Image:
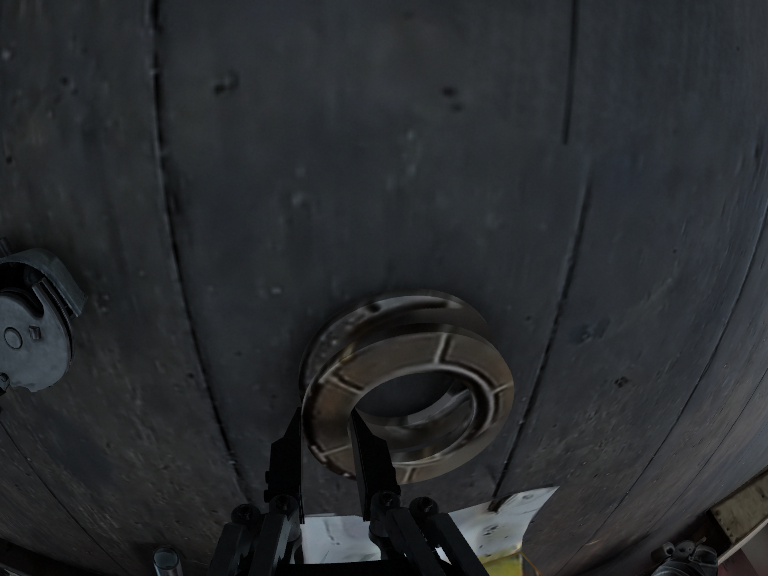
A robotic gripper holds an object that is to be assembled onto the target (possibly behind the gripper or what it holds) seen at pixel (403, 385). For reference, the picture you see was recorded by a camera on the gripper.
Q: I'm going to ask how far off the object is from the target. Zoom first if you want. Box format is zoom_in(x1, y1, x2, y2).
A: zoom_in(210, 206, 580, 576)
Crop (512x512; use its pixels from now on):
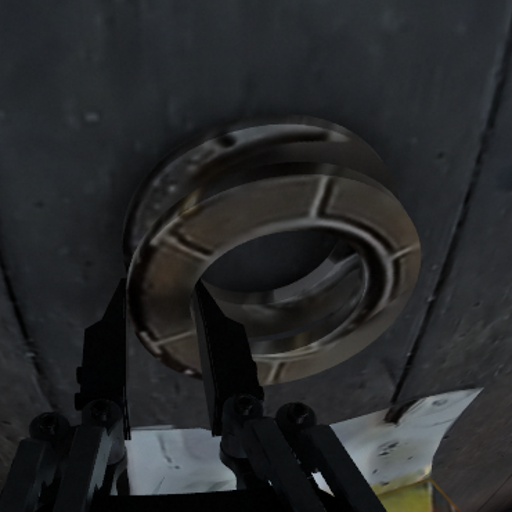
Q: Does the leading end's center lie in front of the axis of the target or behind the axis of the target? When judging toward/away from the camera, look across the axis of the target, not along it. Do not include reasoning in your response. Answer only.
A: behind
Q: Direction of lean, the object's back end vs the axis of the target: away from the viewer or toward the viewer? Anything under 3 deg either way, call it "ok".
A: ok
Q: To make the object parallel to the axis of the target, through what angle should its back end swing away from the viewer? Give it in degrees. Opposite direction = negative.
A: +1.0
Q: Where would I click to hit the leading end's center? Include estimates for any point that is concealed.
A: (276, 285)
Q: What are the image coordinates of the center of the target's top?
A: (267, 248)
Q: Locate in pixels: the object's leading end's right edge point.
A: (413, 240)
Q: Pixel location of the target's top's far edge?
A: (291, 330)
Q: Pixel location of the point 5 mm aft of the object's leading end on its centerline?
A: (279, 295)
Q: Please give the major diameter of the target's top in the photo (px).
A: 284
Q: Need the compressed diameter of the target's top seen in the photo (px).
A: 206
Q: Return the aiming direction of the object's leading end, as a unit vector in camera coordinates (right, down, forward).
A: [-0.16, -0.46, 0.88]
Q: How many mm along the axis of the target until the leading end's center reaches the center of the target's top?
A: 14 mm
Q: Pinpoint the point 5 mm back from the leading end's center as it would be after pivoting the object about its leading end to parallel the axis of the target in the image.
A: (279, 295)
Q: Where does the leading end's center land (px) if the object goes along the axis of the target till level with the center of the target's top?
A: (268, 259)
